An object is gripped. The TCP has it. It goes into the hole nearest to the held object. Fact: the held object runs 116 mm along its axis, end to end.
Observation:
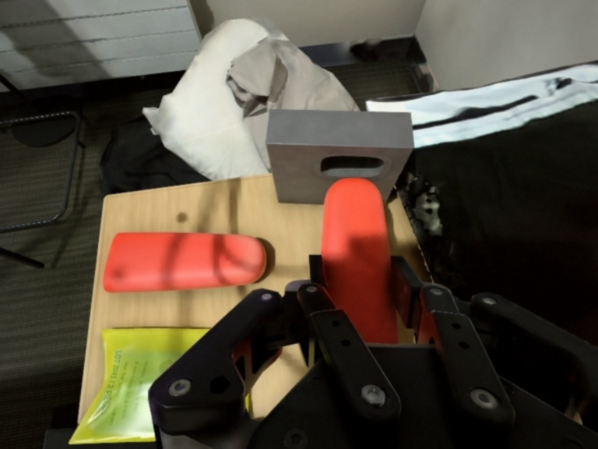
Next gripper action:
Swing the object's tail end 8 deg to the near side, pivoting on its leading end. Shift the object 0.2 cm to the near side. Then slide it straight in.

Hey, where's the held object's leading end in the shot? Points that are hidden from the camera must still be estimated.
(351, 180)

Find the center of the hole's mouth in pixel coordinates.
(351, 167)

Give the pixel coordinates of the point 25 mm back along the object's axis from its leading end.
(353, 220)

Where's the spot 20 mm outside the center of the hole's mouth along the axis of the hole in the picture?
(351, 195)

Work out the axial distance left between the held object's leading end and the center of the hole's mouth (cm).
0.9

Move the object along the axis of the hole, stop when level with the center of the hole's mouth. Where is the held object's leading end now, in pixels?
(351, 168)

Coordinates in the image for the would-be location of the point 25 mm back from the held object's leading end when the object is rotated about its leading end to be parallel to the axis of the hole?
(352, 218)
